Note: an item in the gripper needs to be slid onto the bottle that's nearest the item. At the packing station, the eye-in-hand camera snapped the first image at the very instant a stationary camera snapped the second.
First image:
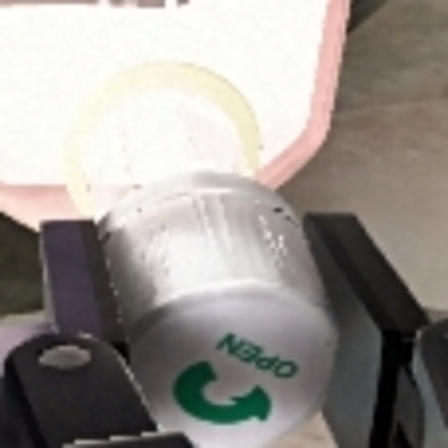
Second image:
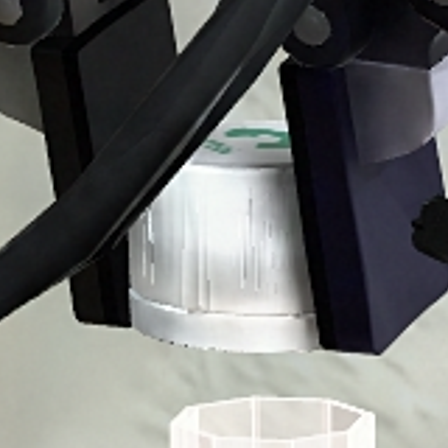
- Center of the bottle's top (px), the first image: (183, 233)
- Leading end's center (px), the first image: (191, 264)
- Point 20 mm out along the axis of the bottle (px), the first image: (204, 322)
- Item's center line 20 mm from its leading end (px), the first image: (215, 362)
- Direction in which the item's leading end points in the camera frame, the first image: [-0.04, -0.57, 0.82]
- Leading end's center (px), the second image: (261, 328)
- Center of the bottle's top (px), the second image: (271, 418)
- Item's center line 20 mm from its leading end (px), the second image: (257, 167)
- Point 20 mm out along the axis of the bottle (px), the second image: (270, 259)
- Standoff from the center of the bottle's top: 12.3 mm
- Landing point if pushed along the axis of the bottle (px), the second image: (262, 425)
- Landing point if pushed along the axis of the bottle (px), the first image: (179, 211)
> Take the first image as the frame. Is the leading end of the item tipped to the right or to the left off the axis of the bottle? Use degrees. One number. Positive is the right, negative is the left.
-1
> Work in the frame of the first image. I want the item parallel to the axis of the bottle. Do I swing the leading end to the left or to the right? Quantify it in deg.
Right, 1 degree
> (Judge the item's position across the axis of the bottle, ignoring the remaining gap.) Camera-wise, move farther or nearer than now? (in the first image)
Farther
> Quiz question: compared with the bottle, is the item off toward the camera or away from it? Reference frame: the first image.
Toward it
